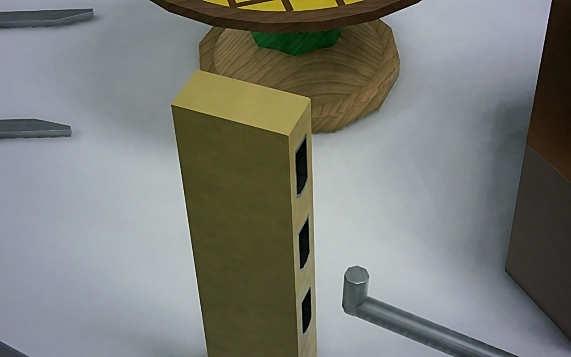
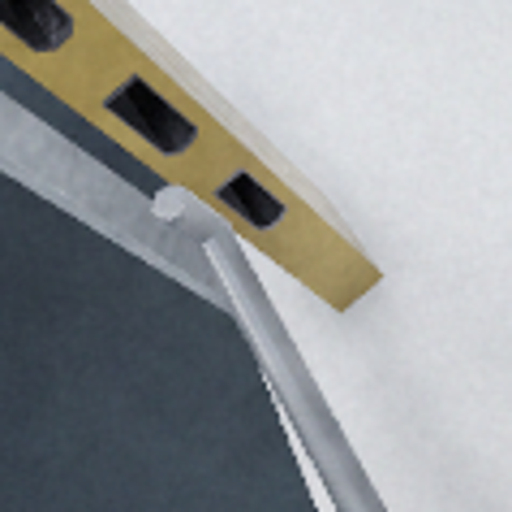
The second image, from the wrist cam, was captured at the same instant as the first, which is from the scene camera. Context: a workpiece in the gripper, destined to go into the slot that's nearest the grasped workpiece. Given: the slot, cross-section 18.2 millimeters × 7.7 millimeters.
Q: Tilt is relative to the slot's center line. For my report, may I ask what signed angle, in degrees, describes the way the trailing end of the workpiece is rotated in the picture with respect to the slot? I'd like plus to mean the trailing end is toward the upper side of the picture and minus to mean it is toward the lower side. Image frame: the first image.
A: -5°
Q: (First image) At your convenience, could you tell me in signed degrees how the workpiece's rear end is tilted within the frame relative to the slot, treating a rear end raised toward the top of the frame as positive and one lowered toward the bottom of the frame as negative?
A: -5°
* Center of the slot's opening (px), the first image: [304, 245]
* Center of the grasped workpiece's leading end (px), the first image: [344, 288]
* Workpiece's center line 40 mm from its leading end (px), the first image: [467, 337]
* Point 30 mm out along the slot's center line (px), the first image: [395, 272]
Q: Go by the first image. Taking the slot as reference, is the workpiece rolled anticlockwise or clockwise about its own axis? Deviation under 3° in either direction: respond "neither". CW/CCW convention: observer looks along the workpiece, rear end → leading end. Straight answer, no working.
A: neither
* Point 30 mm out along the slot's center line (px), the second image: [220, 220]
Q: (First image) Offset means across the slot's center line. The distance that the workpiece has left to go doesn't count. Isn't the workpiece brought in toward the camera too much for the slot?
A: No
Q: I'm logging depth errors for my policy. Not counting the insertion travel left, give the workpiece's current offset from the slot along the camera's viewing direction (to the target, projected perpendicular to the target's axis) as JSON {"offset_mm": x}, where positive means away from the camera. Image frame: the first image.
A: {"offset_mm": 2.4}
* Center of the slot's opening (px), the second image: [154, 119]
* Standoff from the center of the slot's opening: 15.7 mm
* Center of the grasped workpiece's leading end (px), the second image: [189, 209]
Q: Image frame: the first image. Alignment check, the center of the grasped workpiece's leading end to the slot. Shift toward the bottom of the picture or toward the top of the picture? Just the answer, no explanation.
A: Up
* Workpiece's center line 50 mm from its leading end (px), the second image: [299, 414]
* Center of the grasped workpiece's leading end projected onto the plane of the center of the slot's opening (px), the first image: [297, 273]
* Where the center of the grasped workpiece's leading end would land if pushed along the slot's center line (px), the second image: [157, 159]
